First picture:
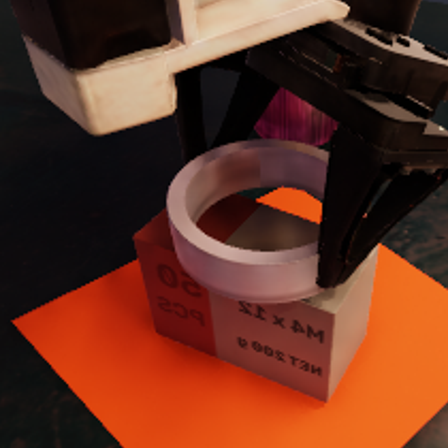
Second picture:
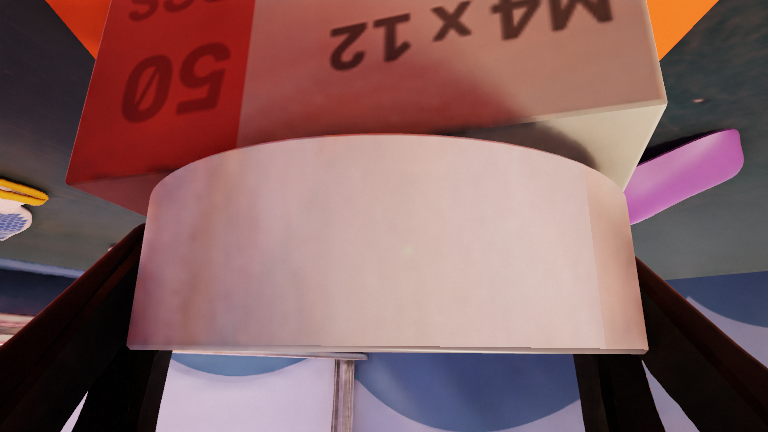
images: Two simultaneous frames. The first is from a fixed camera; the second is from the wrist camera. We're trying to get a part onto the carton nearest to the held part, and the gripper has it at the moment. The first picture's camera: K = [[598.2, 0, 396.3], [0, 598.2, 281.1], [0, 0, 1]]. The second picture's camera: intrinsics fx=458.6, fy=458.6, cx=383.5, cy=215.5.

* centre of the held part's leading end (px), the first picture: (271, 234)
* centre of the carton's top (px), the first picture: (259, 240)
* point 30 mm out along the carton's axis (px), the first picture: (257, 189)
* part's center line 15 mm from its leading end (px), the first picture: (270, 210)
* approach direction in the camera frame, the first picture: [-0.13, 0.70, 0.70]
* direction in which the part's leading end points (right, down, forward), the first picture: [-0.11, 0.68, 0.73]
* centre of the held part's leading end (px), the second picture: (387, 228)
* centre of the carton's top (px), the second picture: (360, 205)
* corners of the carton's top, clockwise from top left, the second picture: (58, 184), (673, 102), (610, 223), (224, 250)
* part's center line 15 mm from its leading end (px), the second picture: (386, 303)
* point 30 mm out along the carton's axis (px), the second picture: (355, 352)
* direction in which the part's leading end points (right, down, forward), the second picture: [0.01, -0.96, 0.28]
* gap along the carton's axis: 5.8 mm
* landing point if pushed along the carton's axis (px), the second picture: (387, 202)
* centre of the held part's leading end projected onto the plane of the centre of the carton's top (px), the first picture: (271, 243)
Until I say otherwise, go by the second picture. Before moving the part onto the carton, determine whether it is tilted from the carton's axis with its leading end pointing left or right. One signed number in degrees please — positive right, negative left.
0
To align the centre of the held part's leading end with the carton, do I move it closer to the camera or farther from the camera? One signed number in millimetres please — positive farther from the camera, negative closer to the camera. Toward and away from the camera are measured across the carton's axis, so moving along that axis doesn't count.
+2.4
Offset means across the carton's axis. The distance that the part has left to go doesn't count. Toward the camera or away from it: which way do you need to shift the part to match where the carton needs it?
Away
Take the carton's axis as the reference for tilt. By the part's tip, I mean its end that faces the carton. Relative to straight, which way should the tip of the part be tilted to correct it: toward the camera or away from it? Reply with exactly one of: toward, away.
away
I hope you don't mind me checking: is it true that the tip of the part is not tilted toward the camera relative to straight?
No
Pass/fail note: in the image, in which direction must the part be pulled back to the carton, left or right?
Left
